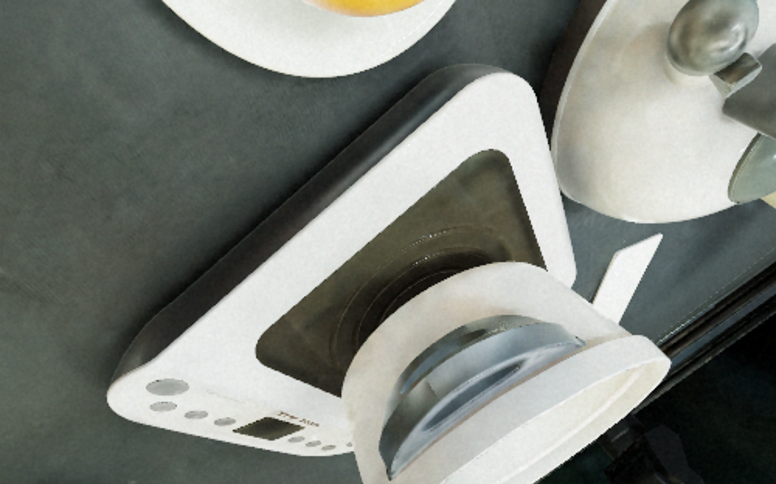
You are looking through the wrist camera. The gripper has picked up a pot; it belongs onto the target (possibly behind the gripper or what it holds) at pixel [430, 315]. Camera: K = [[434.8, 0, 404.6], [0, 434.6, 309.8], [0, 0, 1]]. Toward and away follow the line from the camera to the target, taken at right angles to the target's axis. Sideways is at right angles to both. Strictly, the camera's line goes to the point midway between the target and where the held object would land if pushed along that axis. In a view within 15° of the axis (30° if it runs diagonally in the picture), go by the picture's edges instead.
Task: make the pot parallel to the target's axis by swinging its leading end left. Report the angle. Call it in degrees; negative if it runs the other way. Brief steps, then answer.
Leading end at [445, 343]
50 mm back along its center line: [514, 445]
If it were straight, that would be at [518, 440]
The difference has a component of 5.6 px left
At about 2.71 px/mm, that's 5.6 / 2.71 = 2.1 mm
Its rear end leans asin(2.1 / 50) = 2° that way, so its leading end points right
Final answer: +2
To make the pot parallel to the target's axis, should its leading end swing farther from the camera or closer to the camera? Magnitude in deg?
3° farther
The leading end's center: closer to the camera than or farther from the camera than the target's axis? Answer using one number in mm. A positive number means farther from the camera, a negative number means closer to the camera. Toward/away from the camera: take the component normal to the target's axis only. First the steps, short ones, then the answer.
Leading end at [445, 343], target at [430, 315]
Gap along the axis ≈ 12.6 mm
Pushed straight on, it lands at [431, 324]
Its miss has a component of 7.4 px farther from the camera
Scale that way ≈ 1.2 px/mm
Offset = 7.4 / 1.2 = 6.2 mm
Final answer: +6.2
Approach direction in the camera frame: [-0.48, -0.66, 0.58]
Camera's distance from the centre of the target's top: 19.0 cm
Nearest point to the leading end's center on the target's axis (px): [445, 335]
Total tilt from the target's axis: 4°
